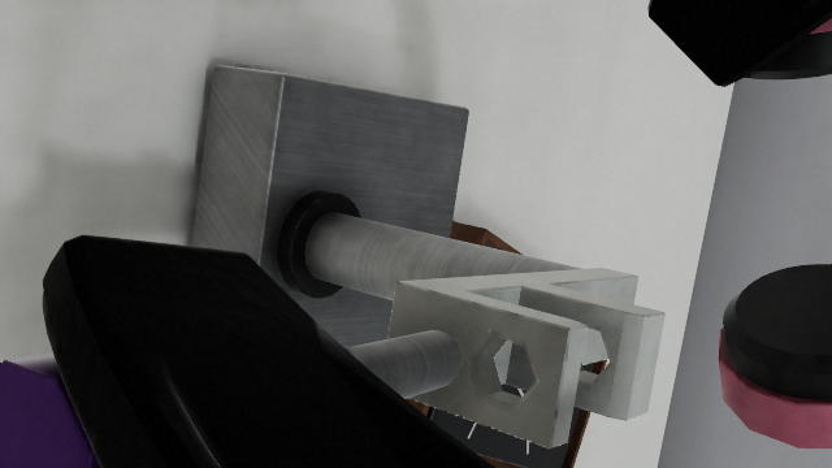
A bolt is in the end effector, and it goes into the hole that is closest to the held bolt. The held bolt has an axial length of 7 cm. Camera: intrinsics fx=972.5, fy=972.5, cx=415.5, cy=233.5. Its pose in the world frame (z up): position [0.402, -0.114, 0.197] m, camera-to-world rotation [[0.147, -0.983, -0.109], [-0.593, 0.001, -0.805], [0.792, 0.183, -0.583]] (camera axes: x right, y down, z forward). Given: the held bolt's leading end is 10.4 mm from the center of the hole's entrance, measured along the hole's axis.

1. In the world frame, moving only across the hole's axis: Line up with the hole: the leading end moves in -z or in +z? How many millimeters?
+z, 3 mm
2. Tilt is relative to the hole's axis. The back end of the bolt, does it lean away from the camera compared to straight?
No
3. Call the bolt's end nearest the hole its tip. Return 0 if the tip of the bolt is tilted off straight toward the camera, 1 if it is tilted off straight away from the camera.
1
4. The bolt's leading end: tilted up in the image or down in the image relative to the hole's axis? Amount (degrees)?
Up, 2°
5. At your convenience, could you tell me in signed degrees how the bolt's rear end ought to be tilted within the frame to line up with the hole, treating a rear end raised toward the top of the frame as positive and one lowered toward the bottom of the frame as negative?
+2°
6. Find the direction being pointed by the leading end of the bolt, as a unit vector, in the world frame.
[0.00, -1.00, -0.10]
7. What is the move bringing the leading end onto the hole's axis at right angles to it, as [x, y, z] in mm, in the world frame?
[-2.5, 0.0, 3.4]
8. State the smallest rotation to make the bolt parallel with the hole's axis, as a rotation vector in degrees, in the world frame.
[-5, 0, 0]
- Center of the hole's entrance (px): (501, 370)
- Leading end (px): (445, 356)
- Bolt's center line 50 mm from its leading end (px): (196, 420)
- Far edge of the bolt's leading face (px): (425, 360)
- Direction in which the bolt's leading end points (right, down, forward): [0.51, -0.02, 0.86]
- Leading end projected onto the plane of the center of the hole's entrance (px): (485, 349)
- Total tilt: 5°
